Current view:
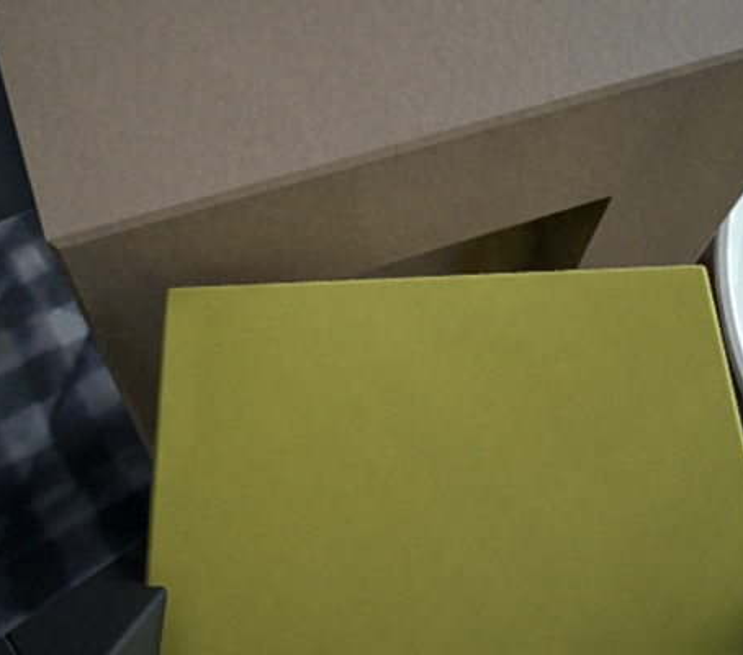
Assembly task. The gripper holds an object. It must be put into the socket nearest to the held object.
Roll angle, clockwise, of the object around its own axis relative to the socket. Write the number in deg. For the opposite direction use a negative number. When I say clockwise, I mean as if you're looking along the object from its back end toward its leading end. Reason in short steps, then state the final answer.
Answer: Across its leading end, its midline runs from (213, 385) to (635, 367)
Matched to the socket, that would run from (210, 378) to (630, 374)
So it's rolled about 5° anticlockwise
Answer: -5
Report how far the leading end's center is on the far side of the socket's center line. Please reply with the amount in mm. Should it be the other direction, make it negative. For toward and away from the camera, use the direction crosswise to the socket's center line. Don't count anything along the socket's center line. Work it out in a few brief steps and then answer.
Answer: Leading end at (423, 376), socket at (397, 357)
Gap along the axis ≈ 11.4 mm
Pushed straight in, it lands at (392, 308)
Its miss has a component of 46.0 px nearer to the camera
Scale that way ≈ 2.64 px/mm
Offset = 46.0 / 2.64 = 17.4 mm
Answer: -17.4
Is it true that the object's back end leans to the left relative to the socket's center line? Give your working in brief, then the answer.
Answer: Leading end at (423, 376)
30 mm back along its center line: (439, 601)
If it were straight, that would be at (519, 583)
The difference has a component of 79.9 px to the left
At about 8.07 px/mm, that's 79.9 / 8.07 = 9.9 mm
Its back end leans asin(9.9 / 30) = 19° that way, so its leading end points to the right
Answer: Yes
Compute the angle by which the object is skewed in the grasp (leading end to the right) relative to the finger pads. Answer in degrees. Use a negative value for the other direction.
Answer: 0
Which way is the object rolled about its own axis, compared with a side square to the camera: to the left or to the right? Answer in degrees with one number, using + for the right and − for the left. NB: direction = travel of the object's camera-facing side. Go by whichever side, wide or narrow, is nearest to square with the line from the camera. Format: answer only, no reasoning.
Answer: 3
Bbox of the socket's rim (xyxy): [197, 194, 613, 478]
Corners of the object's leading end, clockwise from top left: (163, 286), (706, 261), (591, 433), (245, 448)
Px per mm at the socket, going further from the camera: 2.4
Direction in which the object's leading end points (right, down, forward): [-0.03, -0.91, 0.42]
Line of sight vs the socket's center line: 68 degrees
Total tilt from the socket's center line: 19 degrees
